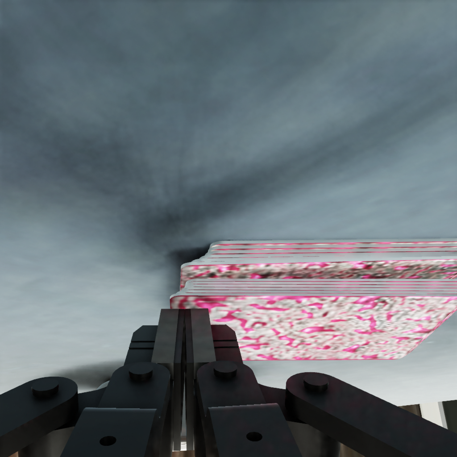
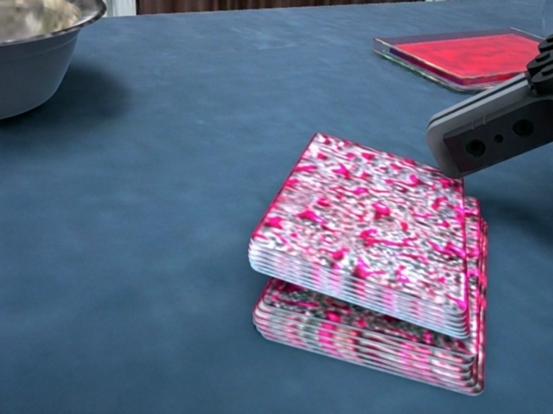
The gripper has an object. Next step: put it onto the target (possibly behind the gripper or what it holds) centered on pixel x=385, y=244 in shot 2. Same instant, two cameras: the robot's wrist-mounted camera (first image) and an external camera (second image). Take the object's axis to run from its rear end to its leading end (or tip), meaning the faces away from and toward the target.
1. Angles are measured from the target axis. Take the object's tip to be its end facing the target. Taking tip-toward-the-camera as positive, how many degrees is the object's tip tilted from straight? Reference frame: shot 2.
2 degrees
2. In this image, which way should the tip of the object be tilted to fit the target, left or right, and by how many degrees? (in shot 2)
Right, 8 degrees
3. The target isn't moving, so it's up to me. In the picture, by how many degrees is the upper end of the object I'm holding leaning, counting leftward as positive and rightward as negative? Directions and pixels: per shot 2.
-8°
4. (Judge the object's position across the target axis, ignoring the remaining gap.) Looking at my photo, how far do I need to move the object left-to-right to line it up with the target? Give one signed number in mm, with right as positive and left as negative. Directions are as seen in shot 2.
+4.9 mm
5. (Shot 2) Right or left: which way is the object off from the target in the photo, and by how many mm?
Left, 4.9 mm
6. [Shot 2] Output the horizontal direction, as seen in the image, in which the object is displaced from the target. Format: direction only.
left
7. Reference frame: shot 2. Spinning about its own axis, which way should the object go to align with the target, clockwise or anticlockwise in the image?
It should go clockwise.
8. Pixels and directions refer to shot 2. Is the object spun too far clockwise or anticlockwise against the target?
anticlockwise
